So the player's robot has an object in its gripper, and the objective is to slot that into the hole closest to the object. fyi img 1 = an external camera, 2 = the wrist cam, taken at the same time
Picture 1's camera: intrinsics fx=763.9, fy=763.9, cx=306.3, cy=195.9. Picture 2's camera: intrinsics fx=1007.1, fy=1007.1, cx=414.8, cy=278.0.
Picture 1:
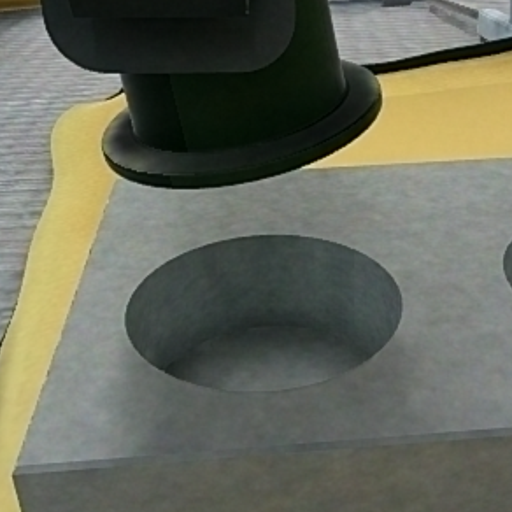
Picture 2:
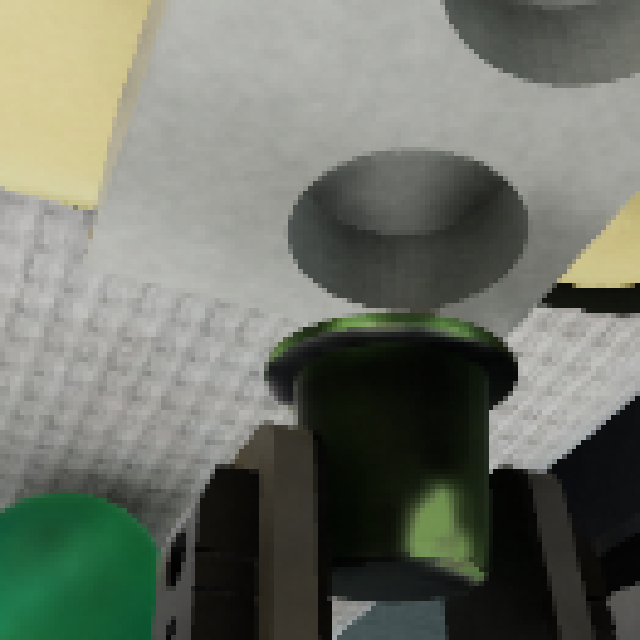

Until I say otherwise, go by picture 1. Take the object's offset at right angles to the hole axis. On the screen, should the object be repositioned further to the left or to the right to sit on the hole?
It should be repositioned further to the right.

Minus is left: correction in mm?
1 mm

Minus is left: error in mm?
-1 mm

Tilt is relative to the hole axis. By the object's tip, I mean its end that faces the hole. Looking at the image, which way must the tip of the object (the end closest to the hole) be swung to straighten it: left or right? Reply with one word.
left

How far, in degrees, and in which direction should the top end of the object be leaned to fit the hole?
9° to the right

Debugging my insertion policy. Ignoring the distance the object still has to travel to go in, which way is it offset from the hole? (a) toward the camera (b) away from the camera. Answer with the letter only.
b

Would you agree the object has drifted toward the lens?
No

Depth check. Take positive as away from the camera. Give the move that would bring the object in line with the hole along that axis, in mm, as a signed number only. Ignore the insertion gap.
-3

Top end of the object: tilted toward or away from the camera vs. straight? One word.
toward
